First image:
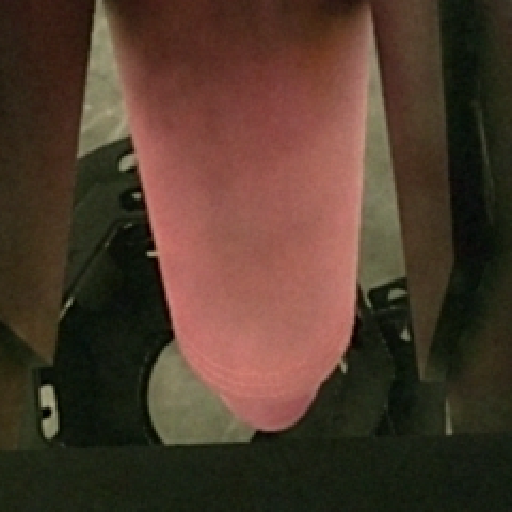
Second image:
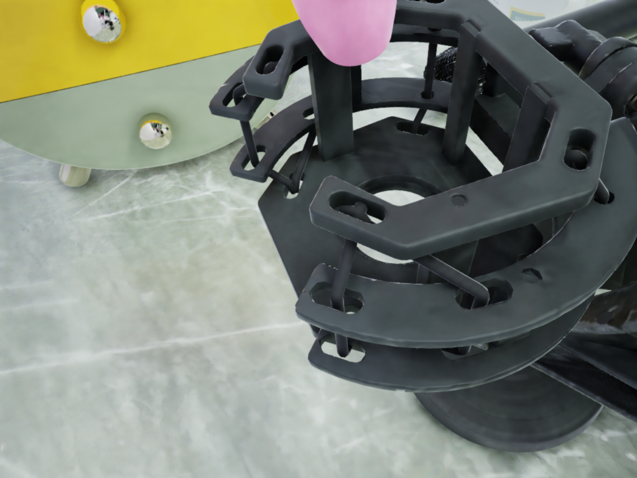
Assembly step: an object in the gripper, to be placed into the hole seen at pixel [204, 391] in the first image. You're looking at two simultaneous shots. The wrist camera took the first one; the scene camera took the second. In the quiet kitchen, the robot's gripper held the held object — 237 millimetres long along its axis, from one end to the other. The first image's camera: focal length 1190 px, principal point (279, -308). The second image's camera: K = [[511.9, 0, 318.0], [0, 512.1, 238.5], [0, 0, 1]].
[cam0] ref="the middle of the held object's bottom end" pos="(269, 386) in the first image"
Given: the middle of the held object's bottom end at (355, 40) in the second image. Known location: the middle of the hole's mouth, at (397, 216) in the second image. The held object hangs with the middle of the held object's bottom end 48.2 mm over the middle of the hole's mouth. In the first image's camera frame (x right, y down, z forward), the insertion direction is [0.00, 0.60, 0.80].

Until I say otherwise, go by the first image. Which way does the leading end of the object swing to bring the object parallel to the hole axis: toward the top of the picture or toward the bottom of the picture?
up
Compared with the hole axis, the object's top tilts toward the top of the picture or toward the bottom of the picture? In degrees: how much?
up, 12.9°
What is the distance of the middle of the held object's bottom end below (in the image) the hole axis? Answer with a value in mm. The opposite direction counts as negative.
5
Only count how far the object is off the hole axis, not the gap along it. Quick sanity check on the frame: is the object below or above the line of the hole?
Below
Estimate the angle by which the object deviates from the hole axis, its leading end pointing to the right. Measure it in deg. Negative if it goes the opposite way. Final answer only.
1.2
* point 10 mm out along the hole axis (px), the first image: (202, 385)
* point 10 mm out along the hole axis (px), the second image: (398, 193)
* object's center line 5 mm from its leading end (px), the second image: (351, 23)
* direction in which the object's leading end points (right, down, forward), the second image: [0.23, 0.41, 0.88]
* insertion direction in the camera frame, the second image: [0.11, 0.58, 0.81]
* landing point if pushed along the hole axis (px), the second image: (363, 182)
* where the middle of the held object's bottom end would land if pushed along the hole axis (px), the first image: (272, 414)
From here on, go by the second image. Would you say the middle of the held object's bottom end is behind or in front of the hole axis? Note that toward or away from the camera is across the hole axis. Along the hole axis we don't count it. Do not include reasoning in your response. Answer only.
behind
